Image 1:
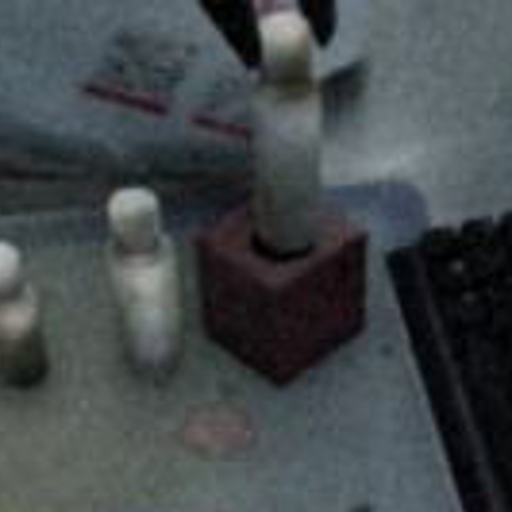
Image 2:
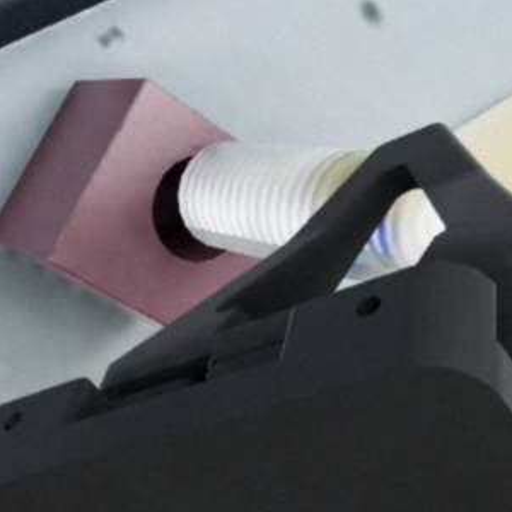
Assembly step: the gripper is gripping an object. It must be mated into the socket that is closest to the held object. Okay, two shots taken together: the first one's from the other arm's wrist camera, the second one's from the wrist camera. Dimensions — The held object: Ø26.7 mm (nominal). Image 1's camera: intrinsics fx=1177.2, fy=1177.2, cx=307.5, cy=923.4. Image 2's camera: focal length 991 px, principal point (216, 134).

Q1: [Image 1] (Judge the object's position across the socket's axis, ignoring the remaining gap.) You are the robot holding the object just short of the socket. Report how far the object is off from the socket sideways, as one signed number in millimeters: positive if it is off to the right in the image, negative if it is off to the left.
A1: +3.1 mm

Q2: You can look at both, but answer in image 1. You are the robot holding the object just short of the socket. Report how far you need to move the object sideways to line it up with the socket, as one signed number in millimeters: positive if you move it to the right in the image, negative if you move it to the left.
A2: -3.1 mm

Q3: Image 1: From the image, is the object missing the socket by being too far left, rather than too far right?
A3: No

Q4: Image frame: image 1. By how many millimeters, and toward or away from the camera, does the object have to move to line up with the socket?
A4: 3.8 mm away from the camera.

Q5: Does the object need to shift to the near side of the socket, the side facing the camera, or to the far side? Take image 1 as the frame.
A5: far
